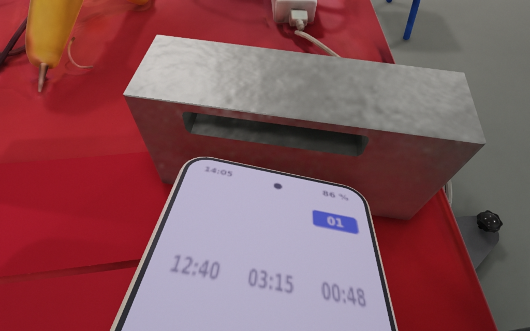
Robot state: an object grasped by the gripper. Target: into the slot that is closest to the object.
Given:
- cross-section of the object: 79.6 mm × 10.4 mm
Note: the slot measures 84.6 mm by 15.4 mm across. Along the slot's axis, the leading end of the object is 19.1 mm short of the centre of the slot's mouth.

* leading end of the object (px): [276, 177]
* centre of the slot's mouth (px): [273, 134]
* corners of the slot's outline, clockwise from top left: [180, 110], [371, 136], [360, 157], [186, 132]
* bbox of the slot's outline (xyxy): [180, 110, 371, 157]
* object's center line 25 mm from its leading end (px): [272, 221]
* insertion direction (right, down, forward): [0.14, -0.82, 0.56]
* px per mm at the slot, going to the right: 2.2
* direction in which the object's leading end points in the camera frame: [0.08, -0.64, 0.77]
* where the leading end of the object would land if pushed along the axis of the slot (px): [281, 143]

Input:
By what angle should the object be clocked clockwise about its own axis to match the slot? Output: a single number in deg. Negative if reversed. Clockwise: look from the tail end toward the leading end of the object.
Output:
-7.5

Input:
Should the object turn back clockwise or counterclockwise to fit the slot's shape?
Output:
counterclockwise

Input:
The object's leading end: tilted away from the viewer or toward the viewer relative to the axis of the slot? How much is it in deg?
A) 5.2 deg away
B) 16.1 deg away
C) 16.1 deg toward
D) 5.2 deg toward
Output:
B

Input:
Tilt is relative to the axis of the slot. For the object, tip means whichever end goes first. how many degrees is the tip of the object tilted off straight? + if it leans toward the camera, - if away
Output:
-16.1°

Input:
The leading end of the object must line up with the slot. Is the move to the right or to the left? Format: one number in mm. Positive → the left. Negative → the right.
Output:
4.3

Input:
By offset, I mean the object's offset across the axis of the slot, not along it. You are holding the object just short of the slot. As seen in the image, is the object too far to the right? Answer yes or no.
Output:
Yes

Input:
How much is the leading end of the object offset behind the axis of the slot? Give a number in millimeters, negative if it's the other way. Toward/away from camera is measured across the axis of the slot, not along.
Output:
6.0

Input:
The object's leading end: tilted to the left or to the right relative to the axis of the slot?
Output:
left

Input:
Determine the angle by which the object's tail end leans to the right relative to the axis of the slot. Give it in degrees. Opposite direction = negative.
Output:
2.3
